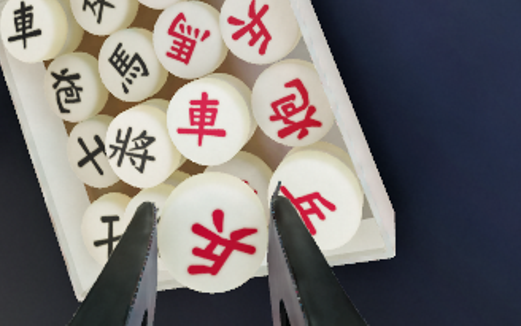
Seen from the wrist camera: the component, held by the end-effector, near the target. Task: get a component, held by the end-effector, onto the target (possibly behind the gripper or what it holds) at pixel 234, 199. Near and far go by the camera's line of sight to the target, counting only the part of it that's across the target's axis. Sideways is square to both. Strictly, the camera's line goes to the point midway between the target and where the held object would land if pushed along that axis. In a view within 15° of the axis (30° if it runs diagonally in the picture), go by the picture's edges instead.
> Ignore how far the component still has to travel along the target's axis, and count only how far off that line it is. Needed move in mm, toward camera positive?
-11 mm
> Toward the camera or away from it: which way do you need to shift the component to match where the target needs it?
Away
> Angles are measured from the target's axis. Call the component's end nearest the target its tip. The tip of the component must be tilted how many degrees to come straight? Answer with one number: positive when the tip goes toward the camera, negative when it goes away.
+13.8°
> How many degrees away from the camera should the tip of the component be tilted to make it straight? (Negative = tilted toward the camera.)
-13.8°
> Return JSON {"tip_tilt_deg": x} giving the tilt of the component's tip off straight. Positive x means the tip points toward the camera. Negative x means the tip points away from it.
{"tip_tilt_deg": -13.8}
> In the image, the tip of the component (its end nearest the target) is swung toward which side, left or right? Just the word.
left
